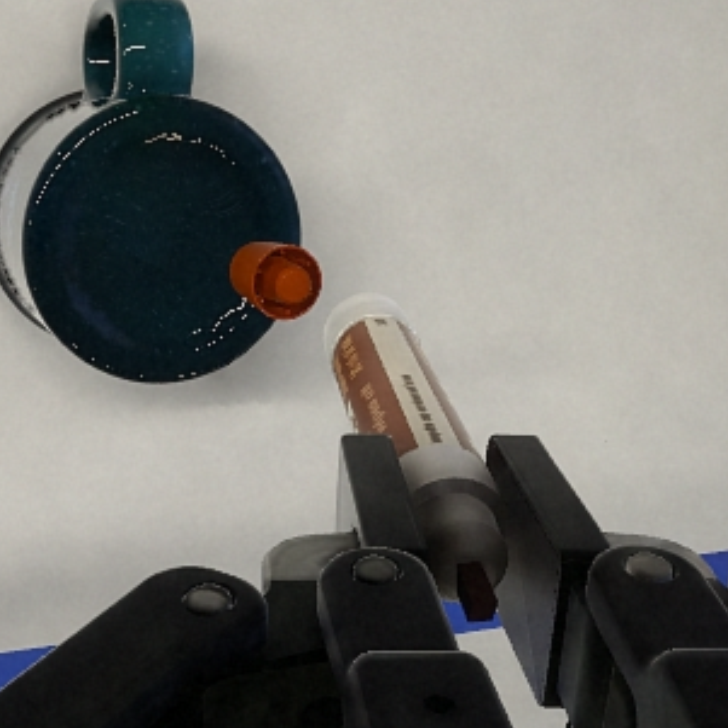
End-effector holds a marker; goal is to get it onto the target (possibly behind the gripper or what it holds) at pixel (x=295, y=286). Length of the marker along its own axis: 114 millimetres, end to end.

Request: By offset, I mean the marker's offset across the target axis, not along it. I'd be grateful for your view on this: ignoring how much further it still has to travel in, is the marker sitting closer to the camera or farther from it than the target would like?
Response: farther
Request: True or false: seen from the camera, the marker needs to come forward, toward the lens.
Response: True
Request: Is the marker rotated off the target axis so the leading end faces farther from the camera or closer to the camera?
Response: Farther
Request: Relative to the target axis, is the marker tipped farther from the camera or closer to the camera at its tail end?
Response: Closer
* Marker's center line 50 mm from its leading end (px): x=402, y=421
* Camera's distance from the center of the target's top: 27.9 cm
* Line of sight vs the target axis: 22 deg
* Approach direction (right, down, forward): [-0.30, -0.27, 0.91]
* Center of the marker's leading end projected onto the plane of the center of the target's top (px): x=301, y=306
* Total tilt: 18 deg
